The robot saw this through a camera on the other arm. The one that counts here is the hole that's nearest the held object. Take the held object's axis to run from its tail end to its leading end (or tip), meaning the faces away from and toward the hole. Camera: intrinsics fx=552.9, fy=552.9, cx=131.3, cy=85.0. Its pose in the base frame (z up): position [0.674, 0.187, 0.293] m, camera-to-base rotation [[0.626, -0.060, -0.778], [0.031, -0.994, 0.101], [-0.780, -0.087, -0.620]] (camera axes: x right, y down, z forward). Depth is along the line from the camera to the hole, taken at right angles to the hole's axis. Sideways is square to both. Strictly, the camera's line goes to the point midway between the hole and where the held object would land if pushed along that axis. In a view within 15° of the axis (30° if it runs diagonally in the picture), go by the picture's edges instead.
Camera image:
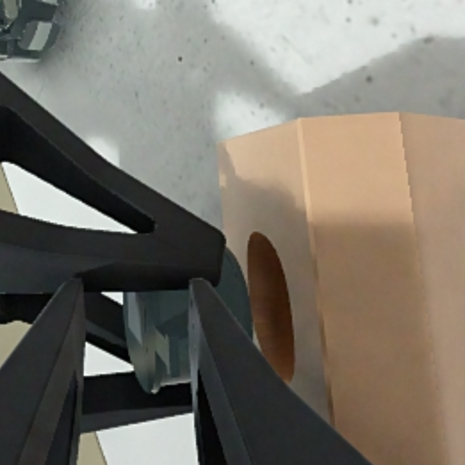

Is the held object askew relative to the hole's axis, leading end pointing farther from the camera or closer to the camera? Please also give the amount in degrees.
10° farther

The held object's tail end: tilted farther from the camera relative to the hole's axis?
No

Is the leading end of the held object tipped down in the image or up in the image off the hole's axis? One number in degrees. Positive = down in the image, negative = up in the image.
-1

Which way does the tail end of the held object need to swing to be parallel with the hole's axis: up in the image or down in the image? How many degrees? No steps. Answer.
1° up

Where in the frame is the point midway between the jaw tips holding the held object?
[213, 324]

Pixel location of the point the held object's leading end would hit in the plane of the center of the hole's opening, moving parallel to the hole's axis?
[258, 302]

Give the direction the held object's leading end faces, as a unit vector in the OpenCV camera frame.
[0.98, -0.02, 0.21]

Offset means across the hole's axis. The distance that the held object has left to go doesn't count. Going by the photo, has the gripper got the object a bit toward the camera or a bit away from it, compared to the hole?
A bit away from the camera, 8 mm.

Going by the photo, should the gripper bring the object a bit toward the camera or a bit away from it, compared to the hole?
A bit toward the camera, 8 mm.

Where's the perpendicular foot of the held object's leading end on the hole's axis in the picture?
[229, 305]

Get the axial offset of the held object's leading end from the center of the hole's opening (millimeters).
8

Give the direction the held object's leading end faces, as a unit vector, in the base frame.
[0.45, 0.07, -0.89]

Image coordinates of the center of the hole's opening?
[267, 302]

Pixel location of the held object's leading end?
[223, 305]

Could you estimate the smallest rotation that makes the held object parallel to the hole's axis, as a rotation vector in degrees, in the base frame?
[2, -10, 0]

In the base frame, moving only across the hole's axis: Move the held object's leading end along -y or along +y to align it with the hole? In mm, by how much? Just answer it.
2 mm +y

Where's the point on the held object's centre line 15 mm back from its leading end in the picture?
[159, 312]

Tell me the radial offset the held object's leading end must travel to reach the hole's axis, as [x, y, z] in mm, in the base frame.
[6.1, 2.2, 4.8]
